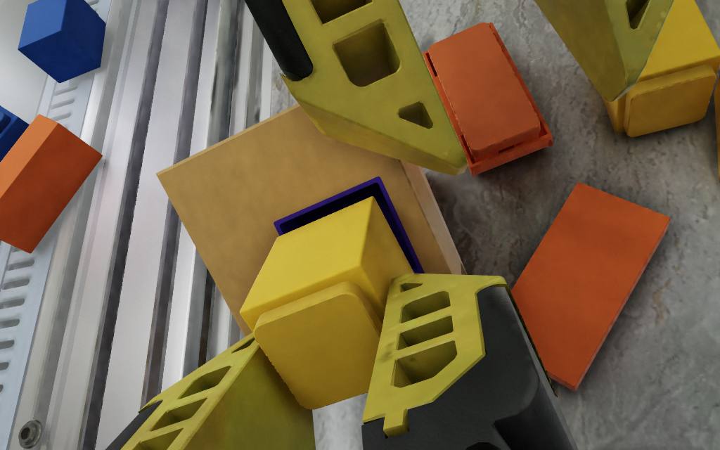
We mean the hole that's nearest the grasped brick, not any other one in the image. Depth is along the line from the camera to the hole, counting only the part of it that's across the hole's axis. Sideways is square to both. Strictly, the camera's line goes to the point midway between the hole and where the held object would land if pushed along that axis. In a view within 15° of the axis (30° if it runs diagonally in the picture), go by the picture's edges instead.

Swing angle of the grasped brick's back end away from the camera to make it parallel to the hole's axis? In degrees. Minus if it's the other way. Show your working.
Leading end at (349,261)
30 mm back along its center line: (335,321)
If it were straight, that would be at (328,303)
The difference has a component of 13.4 px further from the camera
At about 3.69 px/mm, that's 13.4 / 3.69 = 3.6 mm
Its back end leans asin(3.6 / 30) = 7° that way, so its leading end points nearer to the camera
=> -7

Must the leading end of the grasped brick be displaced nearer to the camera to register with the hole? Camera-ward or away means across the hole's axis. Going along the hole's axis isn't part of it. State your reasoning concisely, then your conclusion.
Leading end at (349,261), hole at (350,252)
Gap along the axis ≈ 3.0 mm
Pushed straight in, it lands at (350,258)
Its miss has a component of 4.8 px further from the camera
Scale that way ≈ 3.13 px/mm
Offset = 4.8 / 3.13 = 1.5 mm
=> yes

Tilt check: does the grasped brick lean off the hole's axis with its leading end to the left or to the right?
left
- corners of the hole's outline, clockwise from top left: (278,224), (377,181), (423,281), (326,318)
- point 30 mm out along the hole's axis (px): (330,292)
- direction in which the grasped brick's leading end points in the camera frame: [0.10, -0.43, 0.90]
